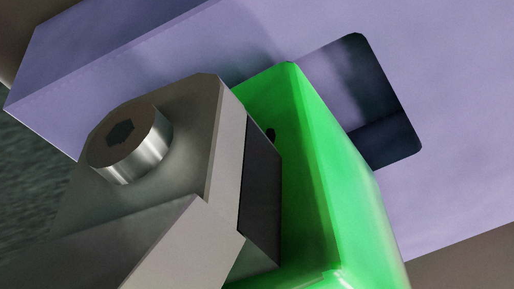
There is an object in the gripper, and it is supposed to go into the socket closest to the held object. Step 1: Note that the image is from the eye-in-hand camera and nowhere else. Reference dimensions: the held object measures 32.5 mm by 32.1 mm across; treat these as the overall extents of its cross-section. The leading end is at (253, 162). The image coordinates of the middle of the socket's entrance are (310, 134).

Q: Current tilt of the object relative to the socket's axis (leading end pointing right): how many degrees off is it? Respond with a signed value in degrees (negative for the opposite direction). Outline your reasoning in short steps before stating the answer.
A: Leading end at (253, 162)
20 mm back along its center line: (265, 269)
If it were straight, that would be at (261, 273)
The difference has a component of 4.7 px right
At about 7.31 px/mm, that's 4.7 / 7.31 = 0.6 mm
Its tail end leans asin(0.6 / 20) = 2° that way, so its leading end points left
Final answer: -2

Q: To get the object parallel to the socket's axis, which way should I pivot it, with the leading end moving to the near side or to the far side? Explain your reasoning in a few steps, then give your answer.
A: Leading end at (253, 162)
20 mm back along its center line: (265, 269)
If it were straight, that would be at (261, 273)
The difference has a component of 3.1 px to the near side
At about 3.67 px/mm, that's 3.1 / 3.67 = 0.8 mm
Its tail end leans asin(0.8 / 20) = 2° that way, so its leading end points to the far side
Final answer: near side

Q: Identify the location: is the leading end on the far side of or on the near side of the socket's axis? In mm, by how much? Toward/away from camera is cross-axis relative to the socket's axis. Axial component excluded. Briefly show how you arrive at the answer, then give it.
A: Leading end at (253, 162), socket at (310, 134)
Gap along the axis ≈ 5.9 mm
Pushed straight in, it lands at (251, 136)
Its miss has a component of 6.0 px to the near side
Scale that way ≈ 3.87 px/mm
Offset = 6.0 / 3.87 = 1.6 mm
Final answer: near side, 1.6 mm

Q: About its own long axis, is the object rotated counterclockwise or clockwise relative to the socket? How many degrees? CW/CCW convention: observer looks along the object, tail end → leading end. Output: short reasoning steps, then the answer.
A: Across its leading end, its midline runs from (173, 203) to (339, 119)
Matched to the socket, that would run from (172, 202) to (340, 120)
So it's rolled about 1° counterclockwise
Final answer: counterclockwise, 1°

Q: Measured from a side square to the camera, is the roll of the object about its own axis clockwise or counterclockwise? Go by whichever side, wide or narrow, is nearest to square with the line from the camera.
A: counterclockwise

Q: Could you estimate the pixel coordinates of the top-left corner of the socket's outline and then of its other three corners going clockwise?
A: (173, 118), (360, 28), (426, 149), (274, 212)

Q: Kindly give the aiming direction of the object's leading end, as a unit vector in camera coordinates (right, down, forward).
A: [-0.18, -0.65, 0.74]

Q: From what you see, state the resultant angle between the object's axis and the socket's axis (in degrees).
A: 3°
